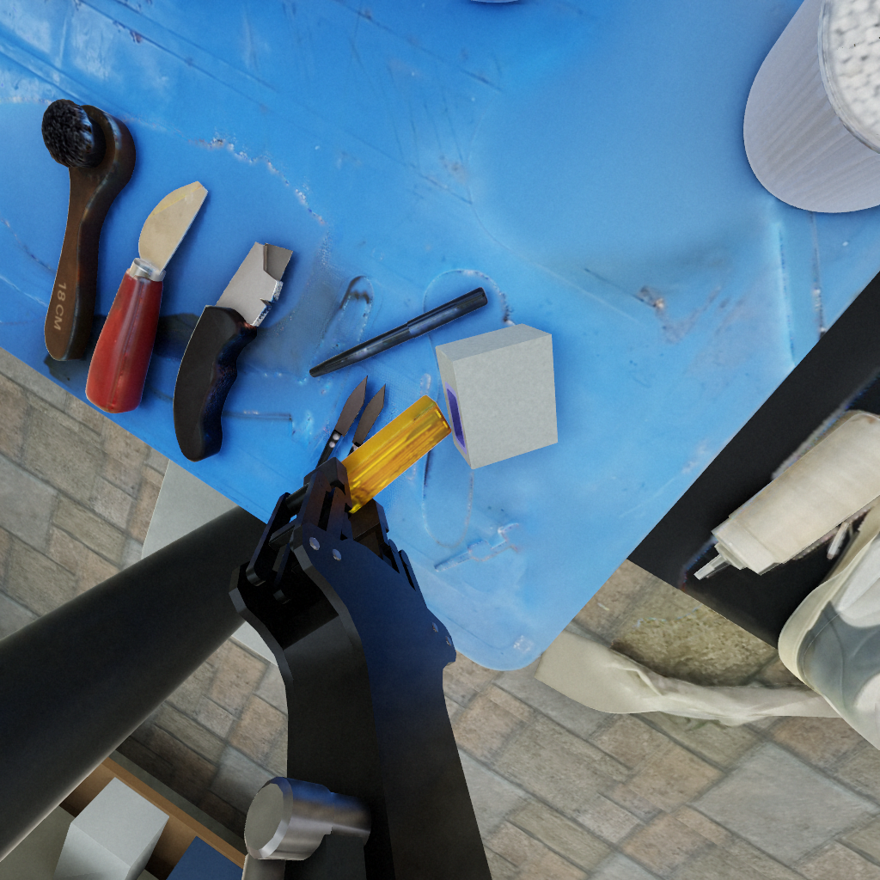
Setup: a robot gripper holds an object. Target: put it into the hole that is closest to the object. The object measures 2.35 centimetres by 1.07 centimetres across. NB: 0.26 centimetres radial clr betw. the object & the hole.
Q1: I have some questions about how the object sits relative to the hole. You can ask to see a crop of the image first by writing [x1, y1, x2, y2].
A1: [300, 320, 520, 540]
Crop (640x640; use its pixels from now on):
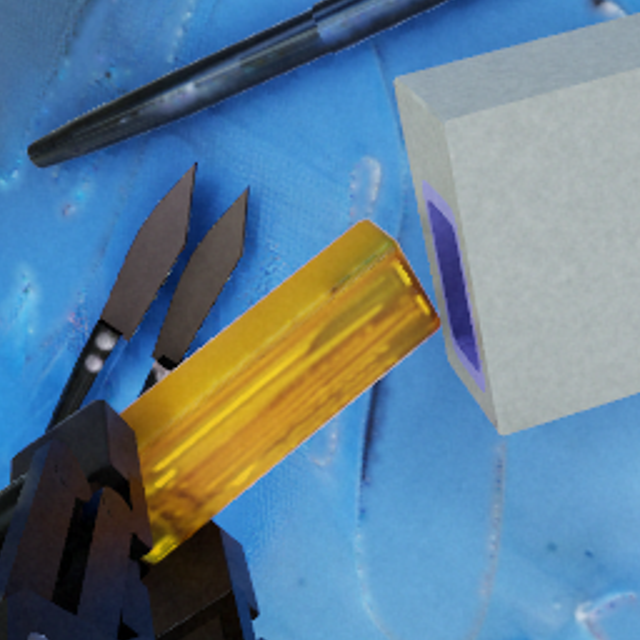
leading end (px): (407,270)
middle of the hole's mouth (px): (453,286)
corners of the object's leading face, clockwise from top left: (365,211), (397,237), (448,326), (416,299)
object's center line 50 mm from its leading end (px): (177,458)
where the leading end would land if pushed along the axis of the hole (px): (445,259)
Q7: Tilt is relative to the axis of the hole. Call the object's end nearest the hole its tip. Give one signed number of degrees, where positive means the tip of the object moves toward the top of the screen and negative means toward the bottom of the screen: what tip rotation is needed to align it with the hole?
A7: -22.5
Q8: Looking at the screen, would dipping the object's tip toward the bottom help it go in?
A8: Yes
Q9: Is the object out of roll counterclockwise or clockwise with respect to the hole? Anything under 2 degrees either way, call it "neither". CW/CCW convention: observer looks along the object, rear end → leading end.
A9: clockwise
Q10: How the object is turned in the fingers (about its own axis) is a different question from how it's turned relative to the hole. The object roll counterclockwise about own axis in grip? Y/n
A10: no
